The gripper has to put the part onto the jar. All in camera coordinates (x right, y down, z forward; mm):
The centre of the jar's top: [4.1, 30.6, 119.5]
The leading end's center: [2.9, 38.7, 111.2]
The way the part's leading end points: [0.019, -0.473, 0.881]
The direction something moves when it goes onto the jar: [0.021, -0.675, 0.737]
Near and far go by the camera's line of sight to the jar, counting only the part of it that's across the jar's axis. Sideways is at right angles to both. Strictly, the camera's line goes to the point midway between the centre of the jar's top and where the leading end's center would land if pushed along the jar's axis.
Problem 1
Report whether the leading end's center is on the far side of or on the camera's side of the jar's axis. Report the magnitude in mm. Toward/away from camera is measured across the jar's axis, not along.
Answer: far side, 0.3 mm
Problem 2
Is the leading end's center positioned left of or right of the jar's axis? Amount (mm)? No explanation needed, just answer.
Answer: left, 1.0 mm
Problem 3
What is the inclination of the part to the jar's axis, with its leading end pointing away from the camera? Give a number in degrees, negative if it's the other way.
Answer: 14
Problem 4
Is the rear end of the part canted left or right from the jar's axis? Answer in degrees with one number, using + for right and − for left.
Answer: 0
